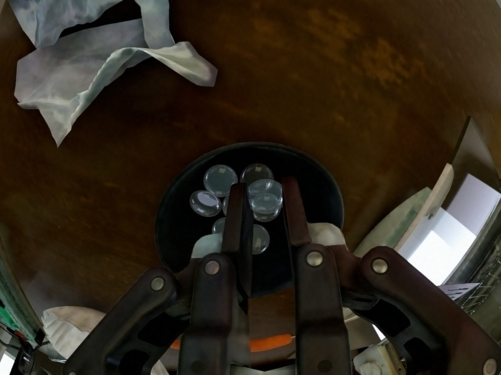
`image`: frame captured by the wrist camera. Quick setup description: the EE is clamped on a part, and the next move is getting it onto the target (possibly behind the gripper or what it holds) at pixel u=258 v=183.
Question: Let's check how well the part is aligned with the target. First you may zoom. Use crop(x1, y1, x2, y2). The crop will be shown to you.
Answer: crop(230, 120, 330, 220)
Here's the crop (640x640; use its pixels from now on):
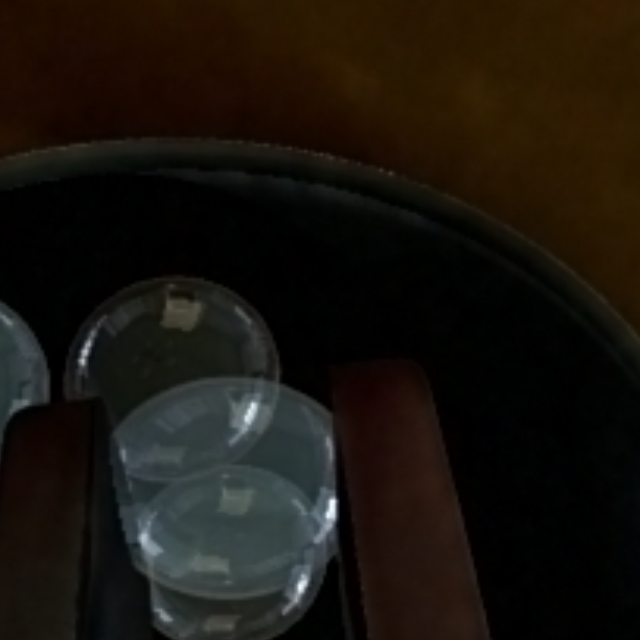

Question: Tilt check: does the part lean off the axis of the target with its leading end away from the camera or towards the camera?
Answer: towards

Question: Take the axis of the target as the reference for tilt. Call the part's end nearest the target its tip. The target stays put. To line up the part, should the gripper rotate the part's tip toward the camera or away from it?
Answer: Rotate the tip 12° away from the camera.

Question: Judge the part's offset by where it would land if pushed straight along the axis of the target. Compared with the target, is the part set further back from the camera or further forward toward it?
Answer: Further forward

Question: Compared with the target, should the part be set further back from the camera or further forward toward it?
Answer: Further back

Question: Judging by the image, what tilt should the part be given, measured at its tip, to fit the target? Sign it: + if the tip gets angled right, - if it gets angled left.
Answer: -12°

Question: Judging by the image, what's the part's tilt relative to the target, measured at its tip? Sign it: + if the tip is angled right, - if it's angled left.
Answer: 12°
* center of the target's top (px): [182, 407]
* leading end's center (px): [228, 459]
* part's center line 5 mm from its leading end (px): [230, 506]
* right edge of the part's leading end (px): [347, 433]
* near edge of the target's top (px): [159, 348]
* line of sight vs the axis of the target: 25 degrees
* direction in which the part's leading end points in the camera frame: [0.03, -0.65, 0.76]
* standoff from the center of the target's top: 16 mm
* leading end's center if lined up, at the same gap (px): [212, 493]
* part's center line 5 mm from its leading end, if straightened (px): [240, 490]
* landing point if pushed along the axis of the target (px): [196, 377]
